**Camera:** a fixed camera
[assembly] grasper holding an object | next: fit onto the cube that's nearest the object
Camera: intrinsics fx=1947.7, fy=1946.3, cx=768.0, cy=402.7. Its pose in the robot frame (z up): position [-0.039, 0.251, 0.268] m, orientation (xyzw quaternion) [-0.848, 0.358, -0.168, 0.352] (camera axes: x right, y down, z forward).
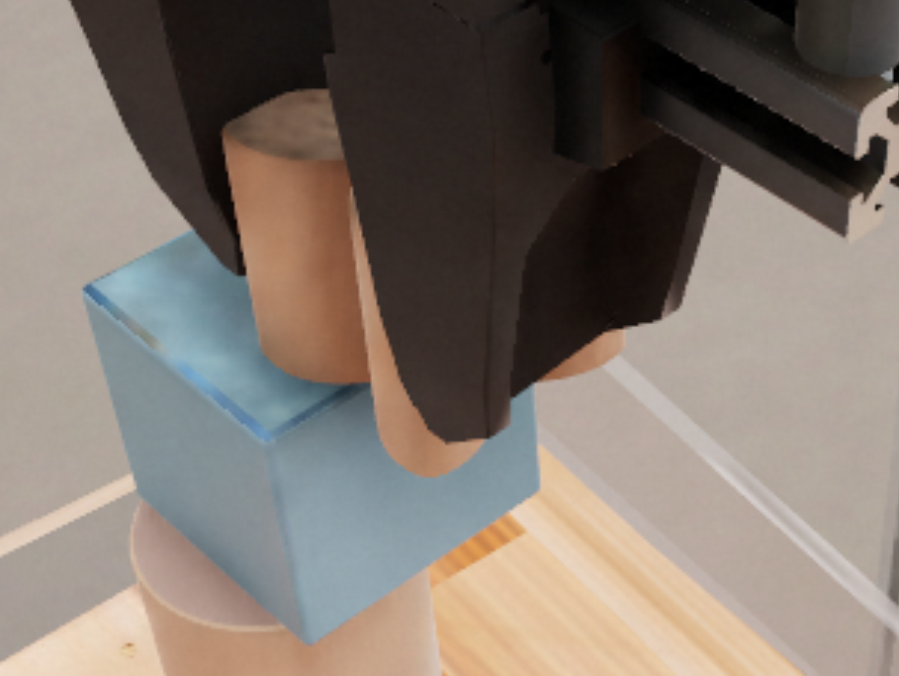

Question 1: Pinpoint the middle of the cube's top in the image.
(305, 283)

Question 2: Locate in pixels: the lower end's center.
(443, 342)

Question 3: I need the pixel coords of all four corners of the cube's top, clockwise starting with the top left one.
(74, 285), (339, 147), (532, 282), (264, 444)

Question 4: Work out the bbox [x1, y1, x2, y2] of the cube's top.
[74, 147, 532, 444]

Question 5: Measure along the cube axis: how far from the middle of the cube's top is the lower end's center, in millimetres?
0.6 mm

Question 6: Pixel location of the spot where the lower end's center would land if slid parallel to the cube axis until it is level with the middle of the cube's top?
(443, 347)

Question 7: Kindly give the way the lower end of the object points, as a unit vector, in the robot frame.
[-0.01, 0.01, -1.00]

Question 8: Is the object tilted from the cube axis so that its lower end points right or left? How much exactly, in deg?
Left, 1°

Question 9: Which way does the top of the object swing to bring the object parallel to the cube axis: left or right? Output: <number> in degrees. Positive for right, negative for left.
-1

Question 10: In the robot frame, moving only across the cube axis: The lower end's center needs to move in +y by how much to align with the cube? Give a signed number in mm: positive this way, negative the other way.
+15.8

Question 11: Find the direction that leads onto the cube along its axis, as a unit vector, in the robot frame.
[0.00, 0.00, -1.00]

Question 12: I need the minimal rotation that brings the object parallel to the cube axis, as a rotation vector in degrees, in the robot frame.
[-1, 0, 0]

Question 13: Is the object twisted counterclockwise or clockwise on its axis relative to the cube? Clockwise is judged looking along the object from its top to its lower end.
Counterclockwise

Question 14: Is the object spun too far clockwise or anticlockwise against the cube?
anticlockwise

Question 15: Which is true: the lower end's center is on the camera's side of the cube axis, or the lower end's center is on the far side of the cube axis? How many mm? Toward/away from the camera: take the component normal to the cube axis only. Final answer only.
Camera's side, 11.3 mm

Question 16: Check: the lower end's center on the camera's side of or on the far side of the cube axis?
Camera's side
